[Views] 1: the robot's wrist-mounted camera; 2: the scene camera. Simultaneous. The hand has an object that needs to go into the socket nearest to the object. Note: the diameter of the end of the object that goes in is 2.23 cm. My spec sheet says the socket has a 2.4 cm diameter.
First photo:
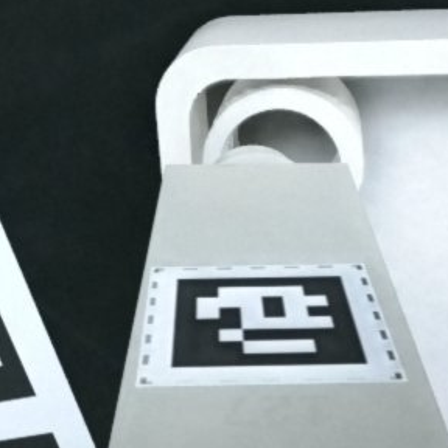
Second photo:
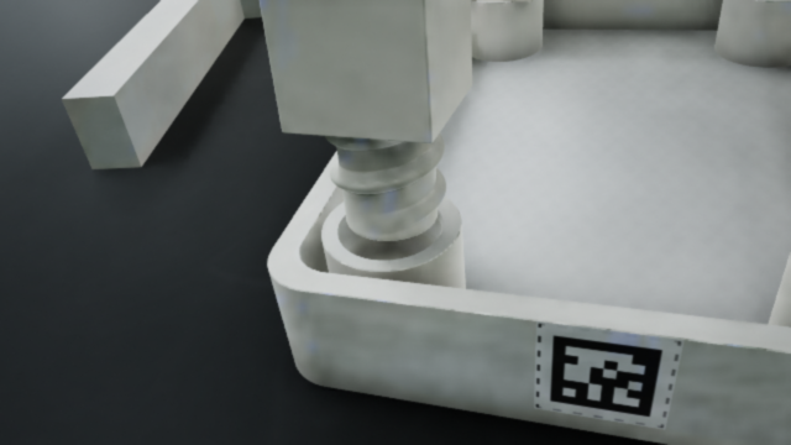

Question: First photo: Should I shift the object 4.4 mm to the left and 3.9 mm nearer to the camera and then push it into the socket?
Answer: No. That move goes the wrong way. Swing the object's rear end 6 deg to the left, pivoting on its leading end. Move the object 4.4 mm to the right and 3.9 mm nearer to the camera. Then push it straight in.
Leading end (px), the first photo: (252, 192)
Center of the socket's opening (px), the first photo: (279, 168)
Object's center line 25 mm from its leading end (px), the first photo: (255, 244)
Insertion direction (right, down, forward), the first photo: [0.12, -0.47, 0.88]
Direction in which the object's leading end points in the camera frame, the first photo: [0.01, -0.46, 0.89]
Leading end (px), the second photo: (392, 218)
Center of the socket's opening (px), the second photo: (390, 225)
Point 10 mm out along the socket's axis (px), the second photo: (385, 190)
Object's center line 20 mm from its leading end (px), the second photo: (384, 134)
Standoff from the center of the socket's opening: 6.1 mm
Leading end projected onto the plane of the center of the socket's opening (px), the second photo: (395, 240)
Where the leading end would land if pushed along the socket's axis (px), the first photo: (254, 181)
